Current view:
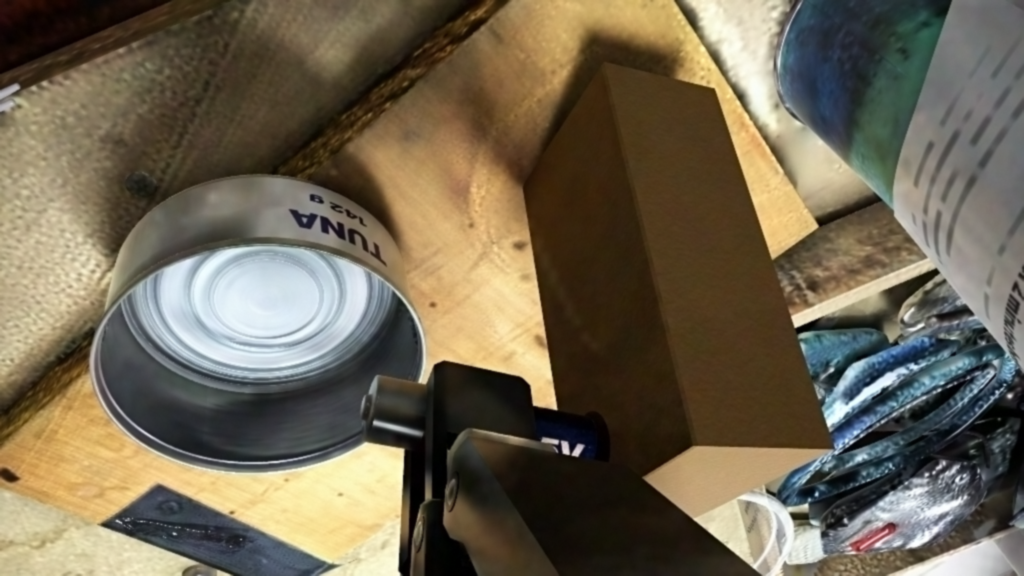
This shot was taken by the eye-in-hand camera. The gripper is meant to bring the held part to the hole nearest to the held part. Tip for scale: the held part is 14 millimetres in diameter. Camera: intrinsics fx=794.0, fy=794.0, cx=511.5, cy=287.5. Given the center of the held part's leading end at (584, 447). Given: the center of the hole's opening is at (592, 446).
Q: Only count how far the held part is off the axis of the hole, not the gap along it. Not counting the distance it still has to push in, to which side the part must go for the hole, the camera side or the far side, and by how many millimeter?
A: To the far side, 5.3 mm.
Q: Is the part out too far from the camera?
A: No
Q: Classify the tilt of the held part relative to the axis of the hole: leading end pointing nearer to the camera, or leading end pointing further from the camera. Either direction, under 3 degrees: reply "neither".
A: Nearer
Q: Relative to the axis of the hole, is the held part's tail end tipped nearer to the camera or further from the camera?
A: Further
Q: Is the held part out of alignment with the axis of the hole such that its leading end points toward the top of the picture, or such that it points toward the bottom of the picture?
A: Down
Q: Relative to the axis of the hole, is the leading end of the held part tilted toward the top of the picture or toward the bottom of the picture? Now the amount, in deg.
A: Down, 8.4 degrees
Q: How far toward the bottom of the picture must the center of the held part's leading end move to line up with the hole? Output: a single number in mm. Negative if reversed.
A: -0.3
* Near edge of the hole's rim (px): (610, 447)
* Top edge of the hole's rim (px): (592, 410)
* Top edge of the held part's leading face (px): (589, 416)
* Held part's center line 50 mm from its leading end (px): (364, 406)
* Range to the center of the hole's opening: 18.9 cm
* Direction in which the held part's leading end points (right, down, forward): [0.94, 0.22, 0.27]
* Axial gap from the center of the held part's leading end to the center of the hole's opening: 4.9 mm
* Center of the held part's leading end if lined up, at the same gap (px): (573, 446)
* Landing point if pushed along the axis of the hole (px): (603, 448)
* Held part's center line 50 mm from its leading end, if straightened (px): (364, 442)
